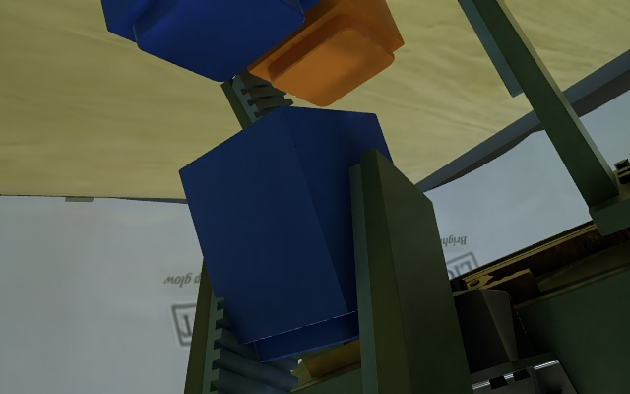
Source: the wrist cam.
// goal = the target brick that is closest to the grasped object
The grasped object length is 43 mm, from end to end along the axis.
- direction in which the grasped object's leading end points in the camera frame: [-0.31, -0.94, 0.16]
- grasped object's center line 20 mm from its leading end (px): [307, 227]
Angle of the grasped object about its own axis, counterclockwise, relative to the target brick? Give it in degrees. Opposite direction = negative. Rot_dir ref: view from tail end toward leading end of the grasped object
8.3
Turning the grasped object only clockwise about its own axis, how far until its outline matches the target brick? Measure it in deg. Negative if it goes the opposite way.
8.3
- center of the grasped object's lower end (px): [279, 141]
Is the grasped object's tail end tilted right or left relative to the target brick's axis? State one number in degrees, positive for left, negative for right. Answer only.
0.0
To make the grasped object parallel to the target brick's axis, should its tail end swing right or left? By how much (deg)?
0.0°
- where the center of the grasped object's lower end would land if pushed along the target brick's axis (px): [254, 66]
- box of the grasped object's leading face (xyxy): [177, 104, 376, 170]
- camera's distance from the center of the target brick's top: 12.4 cm
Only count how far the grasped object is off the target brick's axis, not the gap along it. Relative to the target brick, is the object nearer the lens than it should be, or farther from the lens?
Farther
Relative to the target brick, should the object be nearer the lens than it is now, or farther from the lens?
Nearer
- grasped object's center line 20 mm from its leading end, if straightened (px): [306, 224]
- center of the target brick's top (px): [224, 33]
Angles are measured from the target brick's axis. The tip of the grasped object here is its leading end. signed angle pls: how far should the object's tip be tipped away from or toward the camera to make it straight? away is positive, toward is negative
+10.5°
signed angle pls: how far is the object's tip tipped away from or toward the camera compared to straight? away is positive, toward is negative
-10.5°
